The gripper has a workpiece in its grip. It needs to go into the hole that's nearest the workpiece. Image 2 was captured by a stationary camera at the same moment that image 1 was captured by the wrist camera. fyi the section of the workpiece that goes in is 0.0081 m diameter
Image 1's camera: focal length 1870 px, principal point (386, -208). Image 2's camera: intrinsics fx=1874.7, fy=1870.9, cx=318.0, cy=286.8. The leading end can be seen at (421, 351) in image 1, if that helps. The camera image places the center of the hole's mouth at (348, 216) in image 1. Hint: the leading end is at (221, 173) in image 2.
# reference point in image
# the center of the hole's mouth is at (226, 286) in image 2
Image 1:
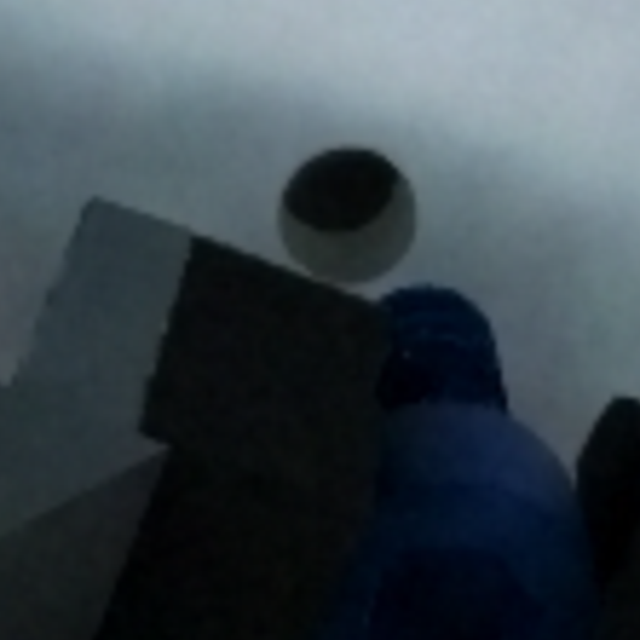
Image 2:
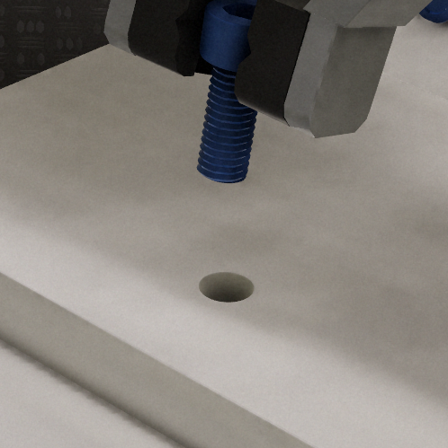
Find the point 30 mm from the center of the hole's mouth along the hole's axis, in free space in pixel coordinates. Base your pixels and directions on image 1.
(388, 358)
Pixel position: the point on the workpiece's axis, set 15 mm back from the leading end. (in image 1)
(435, 479)
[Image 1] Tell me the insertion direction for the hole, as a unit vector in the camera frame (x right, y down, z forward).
[-0.09, -0.01, 1.00]
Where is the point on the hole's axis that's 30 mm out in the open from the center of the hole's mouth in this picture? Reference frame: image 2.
(236, 125)
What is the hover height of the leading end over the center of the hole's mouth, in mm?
19.2 mm
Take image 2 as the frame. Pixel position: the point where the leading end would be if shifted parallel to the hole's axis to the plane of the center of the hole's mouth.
(215, 273)
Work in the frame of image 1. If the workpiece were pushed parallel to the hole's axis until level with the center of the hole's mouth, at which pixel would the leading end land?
(391, 261)
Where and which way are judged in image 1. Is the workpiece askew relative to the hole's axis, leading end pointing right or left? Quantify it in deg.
right, 4°
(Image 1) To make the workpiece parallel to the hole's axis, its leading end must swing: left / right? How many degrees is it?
left, 4°
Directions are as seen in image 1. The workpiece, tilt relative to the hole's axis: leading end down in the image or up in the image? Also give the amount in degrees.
up, 6°
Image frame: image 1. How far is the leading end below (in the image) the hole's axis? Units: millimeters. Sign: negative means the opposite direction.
+3.1
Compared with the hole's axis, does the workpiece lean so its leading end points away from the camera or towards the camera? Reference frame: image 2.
towards
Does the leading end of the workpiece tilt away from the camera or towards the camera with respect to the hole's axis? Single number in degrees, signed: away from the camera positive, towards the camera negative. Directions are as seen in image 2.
-5
